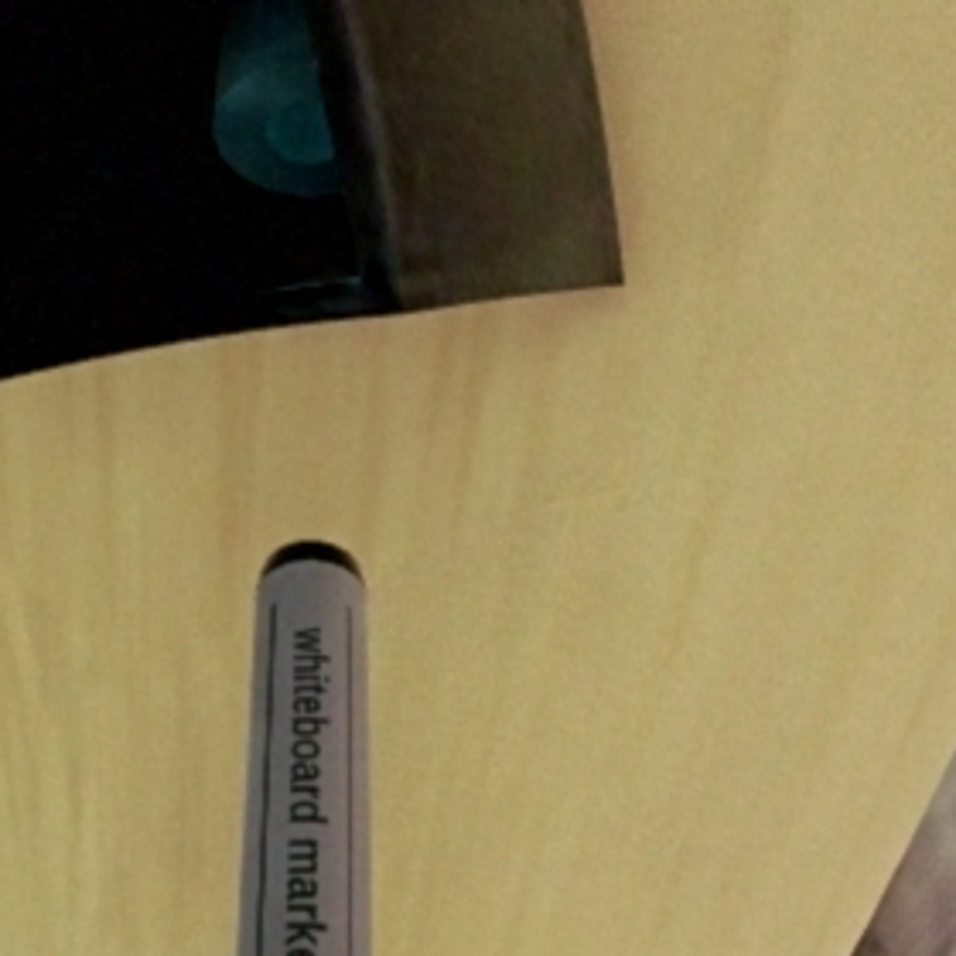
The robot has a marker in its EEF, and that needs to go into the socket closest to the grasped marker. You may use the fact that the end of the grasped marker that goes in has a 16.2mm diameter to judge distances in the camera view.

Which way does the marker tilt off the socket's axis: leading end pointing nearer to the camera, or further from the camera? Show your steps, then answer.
If it were straight, the marker would be seen about 57° from end-on
It's seen about 43° from end-on
Its rear end leans 57 - 43 = 14° nearer to the camera, so its leading end points further from the camera
So: Further
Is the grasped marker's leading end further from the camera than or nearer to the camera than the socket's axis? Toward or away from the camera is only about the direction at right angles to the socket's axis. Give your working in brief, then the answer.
Leading end at (311, 571), socket at (309, 133)
Gap along the axis ≈ 121.7 mm
Pushed straight in, it lands at (309, 119)
Its miss has a component of 13.1 px nearer to the camera
Scale that way ≈ 3.56 px/mm
Offset = 13.1 / 3.56 = 3.7 mm
So: Nearer
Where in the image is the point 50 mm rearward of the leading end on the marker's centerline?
(307, 844)
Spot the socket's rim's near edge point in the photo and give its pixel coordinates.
(309, 101)
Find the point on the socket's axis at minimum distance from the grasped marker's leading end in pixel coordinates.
(311, 584)
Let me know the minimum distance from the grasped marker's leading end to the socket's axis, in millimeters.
3.7 mm
